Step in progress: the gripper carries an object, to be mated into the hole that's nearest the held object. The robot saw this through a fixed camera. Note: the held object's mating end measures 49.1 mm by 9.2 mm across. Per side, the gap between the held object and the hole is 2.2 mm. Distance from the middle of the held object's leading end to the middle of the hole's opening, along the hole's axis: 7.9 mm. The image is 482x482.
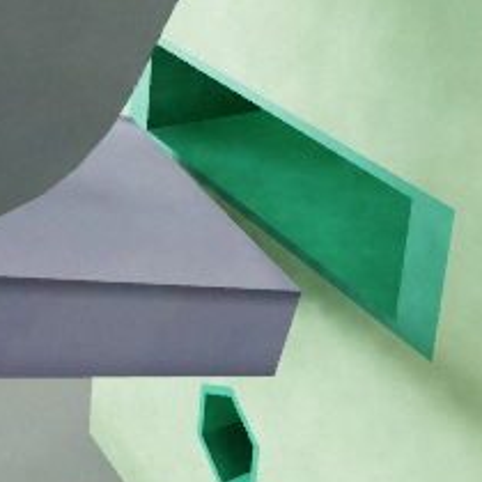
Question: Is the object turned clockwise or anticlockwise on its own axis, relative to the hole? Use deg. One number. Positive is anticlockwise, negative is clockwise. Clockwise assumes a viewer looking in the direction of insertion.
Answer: 0

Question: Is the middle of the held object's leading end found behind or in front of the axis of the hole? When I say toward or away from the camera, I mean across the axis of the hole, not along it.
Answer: behind

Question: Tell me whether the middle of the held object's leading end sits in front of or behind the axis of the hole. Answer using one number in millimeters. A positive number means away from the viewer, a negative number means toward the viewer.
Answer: 4.3

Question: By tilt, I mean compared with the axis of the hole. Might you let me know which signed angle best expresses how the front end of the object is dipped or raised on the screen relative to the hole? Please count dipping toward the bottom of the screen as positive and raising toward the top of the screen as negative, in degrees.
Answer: +16°

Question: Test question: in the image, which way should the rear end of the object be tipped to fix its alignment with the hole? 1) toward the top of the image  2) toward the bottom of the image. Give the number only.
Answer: 2

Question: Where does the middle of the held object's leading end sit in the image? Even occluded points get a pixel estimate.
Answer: (190, 223)

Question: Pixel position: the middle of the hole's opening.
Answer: (253, 157)

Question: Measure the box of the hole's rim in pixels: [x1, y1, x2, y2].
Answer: [146, 40, 412, 321]

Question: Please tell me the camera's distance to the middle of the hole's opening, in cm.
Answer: 11.7 cm

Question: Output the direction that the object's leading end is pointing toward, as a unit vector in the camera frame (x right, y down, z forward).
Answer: [0.83, 0.20, 0.53]

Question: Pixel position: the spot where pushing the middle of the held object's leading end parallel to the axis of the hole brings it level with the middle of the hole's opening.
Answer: (245, 210)
